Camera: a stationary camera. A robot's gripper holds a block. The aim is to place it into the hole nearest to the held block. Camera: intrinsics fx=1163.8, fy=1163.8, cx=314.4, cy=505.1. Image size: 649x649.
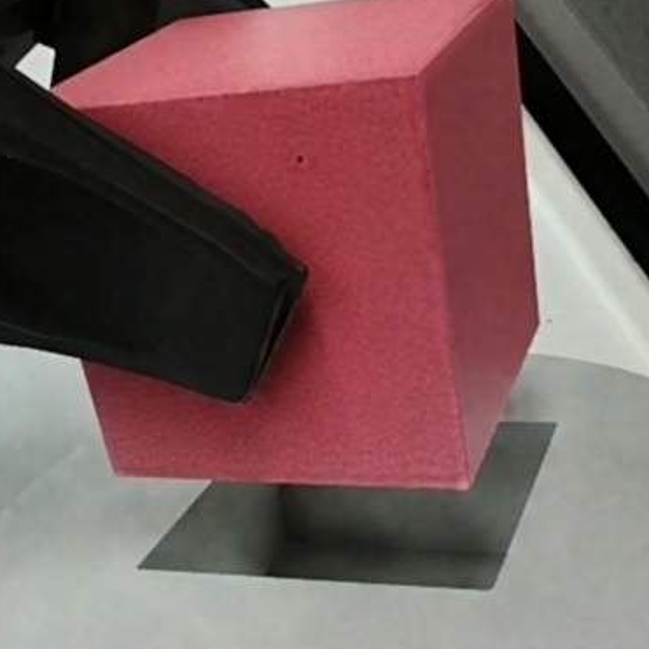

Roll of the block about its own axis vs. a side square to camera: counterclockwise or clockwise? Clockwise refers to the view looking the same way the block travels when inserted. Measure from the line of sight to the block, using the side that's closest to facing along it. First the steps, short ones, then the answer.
Across its leading end, its midline runs from (187, 395) to (509, 398)
Square to the camera, that would run from (171, 425) to (509, 367)
So it's rolled about 23° clockwise
Final answer: Clockwise
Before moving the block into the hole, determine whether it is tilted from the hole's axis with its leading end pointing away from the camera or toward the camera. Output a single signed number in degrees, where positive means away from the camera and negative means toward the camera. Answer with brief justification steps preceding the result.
If it were straight, the block would be seen about 68° from end-on
It's seen about 64° from end-on
Its rear end leans 68 - 64 = 4° toward the camera, so its leading end points away from the camera
Final answer: 4
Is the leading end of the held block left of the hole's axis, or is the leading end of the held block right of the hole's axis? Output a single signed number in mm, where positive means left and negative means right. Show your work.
Leading end at (339, 397), hole at (359, 490)
Gap along the axis ≈ 18.8 mm
Pushed straight in, it lands at (353, 491)
Its miss has a component of 5.9 px left
Scale that way ≈ 5.47 px/mm
Offset = 5.9 / 5.47 = 1.1 mm
Final answer: 1.1
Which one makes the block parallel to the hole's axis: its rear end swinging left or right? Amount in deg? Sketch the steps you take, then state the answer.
Leading end at (339, 397)
50 mm back along its center line: (291, 106)
If it were straight, that would be at (296, 101)
The difference has a component of 6.0 px left
At about 6.47 px/mm, that's 6.0 / 6.47 = 0.9 mm
Its rear end leans asin(0.9 / 50) = 1° that way, so its leading end points right
Final answer: Right, 1°
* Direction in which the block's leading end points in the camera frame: [0.16, 0.84, 0.51]
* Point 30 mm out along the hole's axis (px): (337, 335)
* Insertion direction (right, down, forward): [0.14, 0.88, 0.46]
